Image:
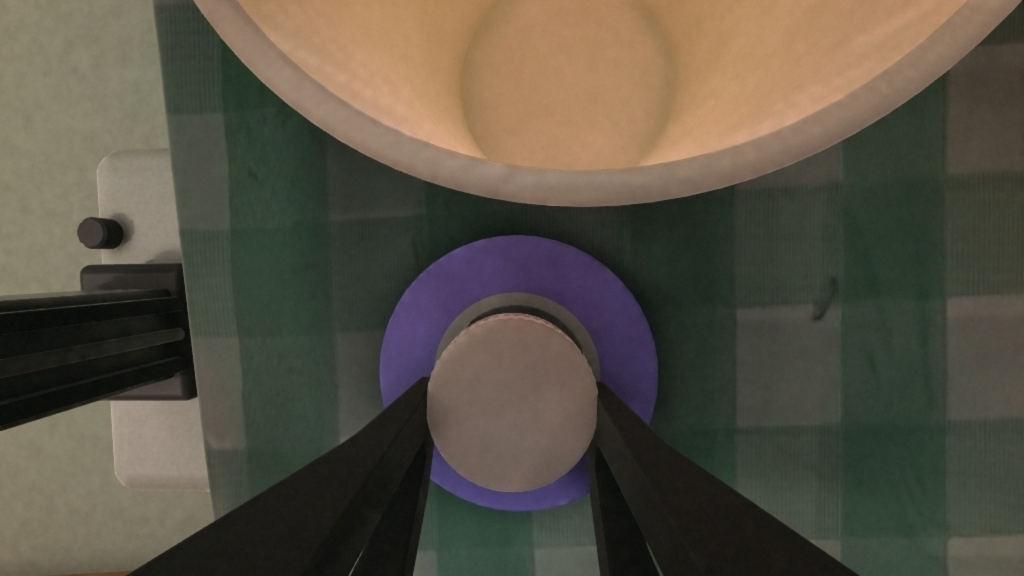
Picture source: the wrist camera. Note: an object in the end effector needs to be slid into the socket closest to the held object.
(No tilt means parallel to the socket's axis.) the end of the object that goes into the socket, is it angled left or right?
left

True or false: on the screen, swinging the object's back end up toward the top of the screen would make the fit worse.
True

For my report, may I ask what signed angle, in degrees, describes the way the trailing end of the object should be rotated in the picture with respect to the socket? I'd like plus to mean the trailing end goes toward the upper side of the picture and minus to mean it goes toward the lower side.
-4°

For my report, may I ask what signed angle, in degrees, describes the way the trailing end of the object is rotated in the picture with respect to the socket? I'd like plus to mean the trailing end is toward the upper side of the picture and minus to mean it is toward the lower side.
+4°
